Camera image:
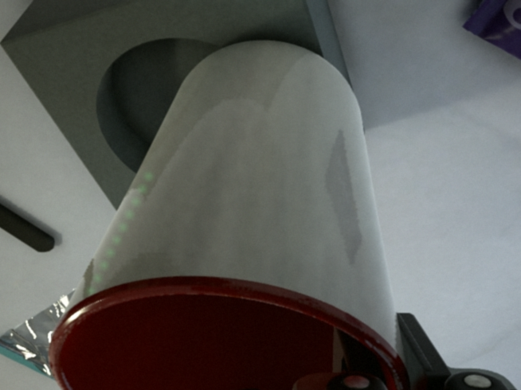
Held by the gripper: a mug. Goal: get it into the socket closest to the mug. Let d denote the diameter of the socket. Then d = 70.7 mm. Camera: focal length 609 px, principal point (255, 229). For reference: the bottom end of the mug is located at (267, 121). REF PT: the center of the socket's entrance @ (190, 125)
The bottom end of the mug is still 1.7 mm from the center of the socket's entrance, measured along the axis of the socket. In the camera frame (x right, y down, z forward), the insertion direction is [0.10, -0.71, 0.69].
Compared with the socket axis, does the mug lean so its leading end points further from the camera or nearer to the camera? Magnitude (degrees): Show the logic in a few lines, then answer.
If it were straight, the mug would be seen about 36° from end-on
It's seen about 37° from end-on
Its tail end leans 37 - 36 = 1° further from the camera, so its leading end points nearer to the camera
Answer: 1° nearer
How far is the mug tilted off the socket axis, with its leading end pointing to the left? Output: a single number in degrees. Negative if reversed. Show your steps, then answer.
Leading end at (267, 121)
50 mm back along its center line: (252, 220)
If it were straight, that would be at (252, 218)
The difference has a component of 0.8 px to the right
At about 3.27 px/mm, that's 0.8 / 3.27 = 0.2 mm
Its tail end leans asin(0.2 / 50) = 0° that way
Answer: 0
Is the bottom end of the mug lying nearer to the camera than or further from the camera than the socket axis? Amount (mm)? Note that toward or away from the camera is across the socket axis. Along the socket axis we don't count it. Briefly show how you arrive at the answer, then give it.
Leading end at (267, 121), socket at (190, 125)
Gap along the axis ≈ 1.7 mm
Pushed straight in, it lands at (268, 118)
Its miss has a component of 25.0 px nearer to the camera
Scale that way ≈ 2.2 px/mm
Offset = 25.0 / 2.2 = 11.4 mm
Answer: 11.4 mm nearer
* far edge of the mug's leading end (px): (249, 184)
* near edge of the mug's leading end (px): (290, 41)
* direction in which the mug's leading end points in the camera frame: [0.10, -0.73, 0.68]
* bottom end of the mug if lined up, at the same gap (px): (189, 128)
